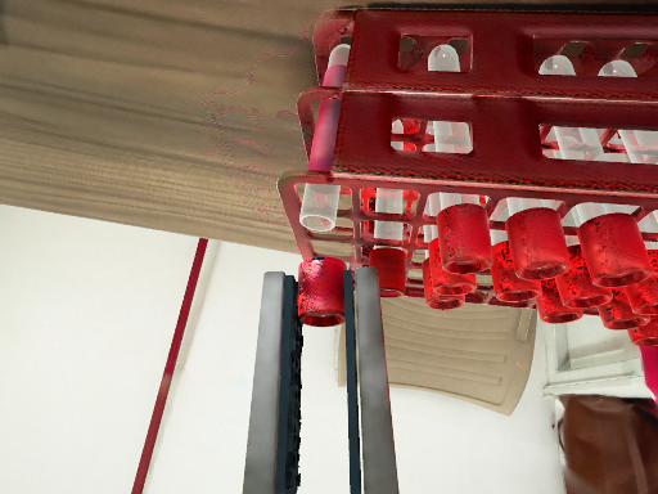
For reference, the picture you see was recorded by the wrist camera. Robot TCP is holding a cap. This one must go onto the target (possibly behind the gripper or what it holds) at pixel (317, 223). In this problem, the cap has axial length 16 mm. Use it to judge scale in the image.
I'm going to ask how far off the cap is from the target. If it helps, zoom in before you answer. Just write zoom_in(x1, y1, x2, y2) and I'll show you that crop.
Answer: zoom_in(260, 200, 410, 350)
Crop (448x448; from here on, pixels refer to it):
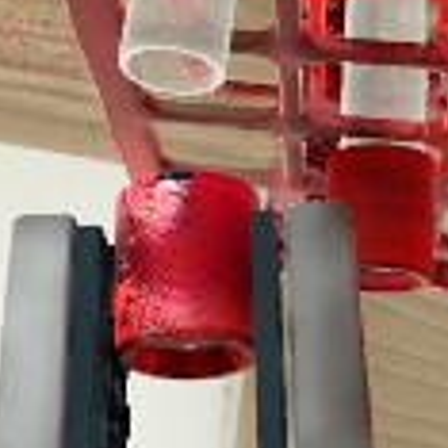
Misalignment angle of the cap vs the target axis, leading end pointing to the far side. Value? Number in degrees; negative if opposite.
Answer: 5
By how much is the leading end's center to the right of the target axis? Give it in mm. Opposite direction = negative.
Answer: 4
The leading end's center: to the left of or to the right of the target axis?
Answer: Right
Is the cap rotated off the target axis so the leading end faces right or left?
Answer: Left
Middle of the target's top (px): (171, 71)
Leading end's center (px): (188, 201)
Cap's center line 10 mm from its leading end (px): (188, 295)
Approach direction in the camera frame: [0.13, -0.91, 0.40]
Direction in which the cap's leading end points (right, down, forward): [-0.01, -0.88, 0.47]
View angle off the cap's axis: 64°
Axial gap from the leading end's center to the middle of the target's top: 14 mm
